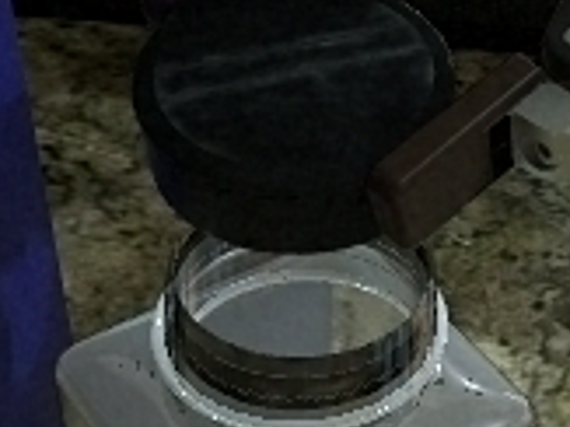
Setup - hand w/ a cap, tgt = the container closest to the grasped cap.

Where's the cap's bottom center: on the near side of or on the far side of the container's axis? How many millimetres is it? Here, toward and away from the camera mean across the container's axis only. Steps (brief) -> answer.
Bottom at [309, 144], container at [306, 267]
Gap along the axis ≈ 19.6 mm
Pushed straight on, it lands at [308, 218]
Its miss has a component of 48.7 px to the far side
Scale that way ≈ 3.51 px/mm
Offset = 48.7 / 3.51 = 13.9 mm
Answer: 13.9 mm to the far side
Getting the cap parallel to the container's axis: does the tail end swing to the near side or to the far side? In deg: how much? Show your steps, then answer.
Bottom at [309, 144]
10 mm back along its center line: [304, 107]
If it were straight, that would be at [310, 103]
The difference has a component of 4.4 px to the near side
At about 3.31 px/mm, that's 4.4 / 3.31 = 1.3 mm
Its tail end leans asin(1.3 / 10) = 7° that way, so its bottom points to the far side
Answer: 7° to the far side
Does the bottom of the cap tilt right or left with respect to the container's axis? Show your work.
Bottom at [309, 144]
10 mm back along its center line: [304, 107]
If it were straight, that would be at [310, 103]
The difference has a component of 5.8 px left
At about 5.79 px/mm, that's 5.8 / 5.79 = 1.0 mm
Its tail end leans asin(1.0 / 10) = 6° that way, so its bottom points right
Answer: Right
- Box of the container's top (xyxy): [166, 183, 437, 363]
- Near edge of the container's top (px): [305, 363]
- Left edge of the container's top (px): [165, 267]
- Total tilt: 10°
